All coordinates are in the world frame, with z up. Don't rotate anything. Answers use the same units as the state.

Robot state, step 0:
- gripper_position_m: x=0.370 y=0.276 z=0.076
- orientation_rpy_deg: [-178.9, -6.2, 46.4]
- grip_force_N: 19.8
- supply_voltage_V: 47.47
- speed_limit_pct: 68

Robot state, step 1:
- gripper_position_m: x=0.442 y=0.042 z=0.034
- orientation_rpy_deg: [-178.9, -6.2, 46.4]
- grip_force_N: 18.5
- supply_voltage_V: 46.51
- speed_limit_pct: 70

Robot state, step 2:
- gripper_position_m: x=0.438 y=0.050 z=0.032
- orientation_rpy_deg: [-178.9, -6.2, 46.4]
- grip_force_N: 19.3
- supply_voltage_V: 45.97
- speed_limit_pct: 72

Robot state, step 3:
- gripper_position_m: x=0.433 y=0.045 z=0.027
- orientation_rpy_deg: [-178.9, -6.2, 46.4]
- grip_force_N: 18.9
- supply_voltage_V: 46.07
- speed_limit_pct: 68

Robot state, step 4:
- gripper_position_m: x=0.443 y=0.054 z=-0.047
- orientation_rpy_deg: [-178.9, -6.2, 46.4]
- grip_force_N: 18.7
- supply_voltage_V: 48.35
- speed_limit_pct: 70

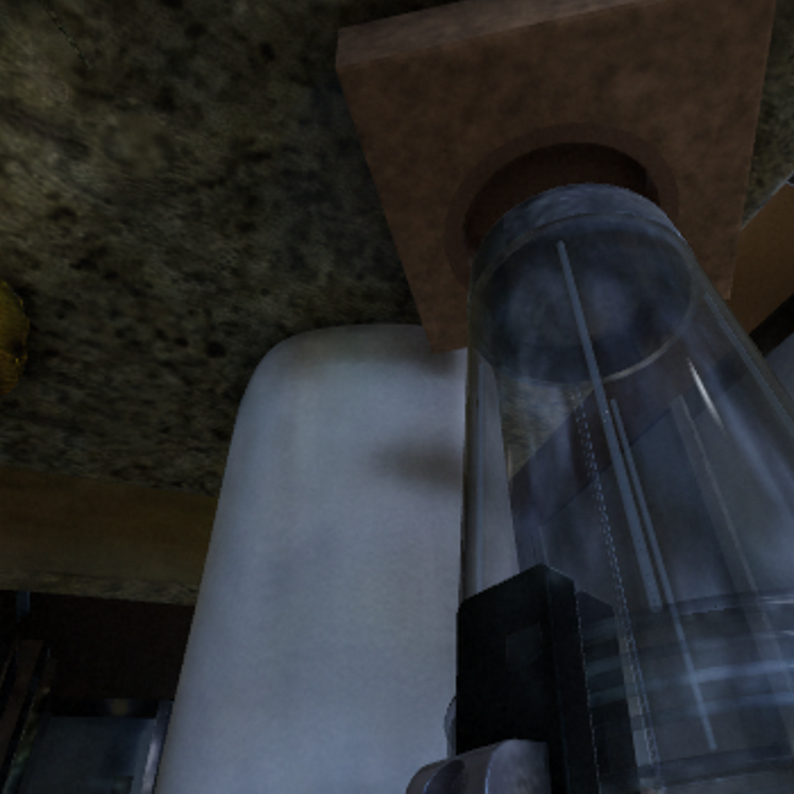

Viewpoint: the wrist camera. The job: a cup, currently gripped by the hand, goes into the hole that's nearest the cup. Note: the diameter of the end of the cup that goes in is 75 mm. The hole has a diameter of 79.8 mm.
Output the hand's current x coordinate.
0.443 m
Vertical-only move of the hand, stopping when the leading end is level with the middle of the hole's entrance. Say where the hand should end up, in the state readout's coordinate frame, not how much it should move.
x=0.443 y=0.054 z=-0.089
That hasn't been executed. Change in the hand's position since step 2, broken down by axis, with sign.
x=0.005 y=0.004 z=-0.079
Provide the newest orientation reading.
[-178.9, -6.2, 46.4]
